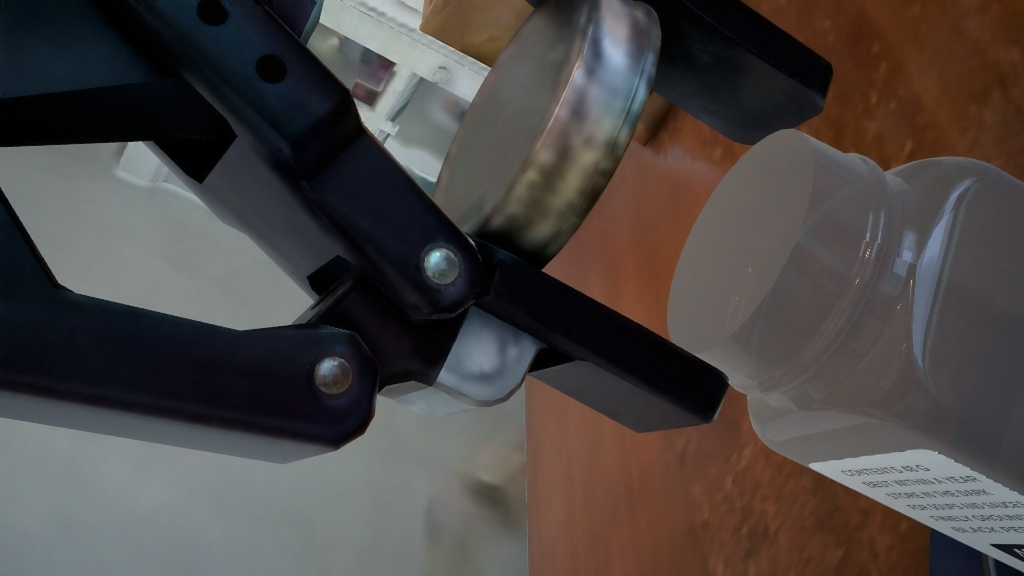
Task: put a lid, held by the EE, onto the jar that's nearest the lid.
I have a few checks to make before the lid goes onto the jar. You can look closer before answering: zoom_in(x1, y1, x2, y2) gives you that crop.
zoom_in(420, 0, 980, 560)
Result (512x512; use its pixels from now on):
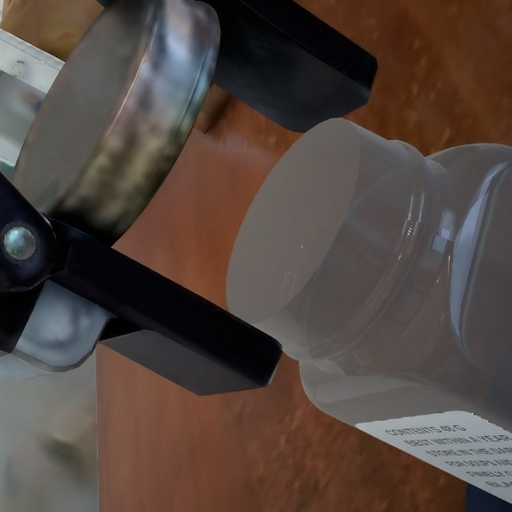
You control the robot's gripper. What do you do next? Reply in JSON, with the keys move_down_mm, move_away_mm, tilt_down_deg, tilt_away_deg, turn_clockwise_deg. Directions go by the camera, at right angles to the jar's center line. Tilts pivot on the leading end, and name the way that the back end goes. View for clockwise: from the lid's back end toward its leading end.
{"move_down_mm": 0.3, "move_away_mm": -0.6, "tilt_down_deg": 2, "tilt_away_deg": 3, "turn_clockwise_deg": 0}
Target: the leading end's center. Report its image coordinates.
(135, 136)
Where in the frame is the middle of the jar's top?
(288, 219)
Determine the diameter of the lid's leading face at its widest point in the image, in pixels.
296
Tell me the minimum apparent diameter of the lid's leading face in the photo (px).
89
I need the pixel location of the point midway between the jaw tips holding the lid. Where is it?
(304, 238)
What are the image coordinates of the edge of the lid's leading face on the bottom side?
(63, 264)
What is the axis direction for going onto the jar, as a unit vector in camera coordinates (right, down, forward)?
[0.87, 0.43, 0.25]
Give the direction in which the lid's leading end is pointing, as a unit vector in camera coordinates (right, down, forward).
[0.84, 0.44, 0.31]
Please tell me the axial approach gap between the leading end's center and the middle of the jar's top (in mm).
28.4
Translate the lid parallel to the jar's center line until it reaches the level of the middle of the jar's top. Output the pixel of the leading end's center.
(287, 217)
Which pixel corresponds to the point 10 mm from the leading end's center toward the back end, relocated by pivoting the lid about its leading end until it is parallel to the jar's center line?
(78, 106)
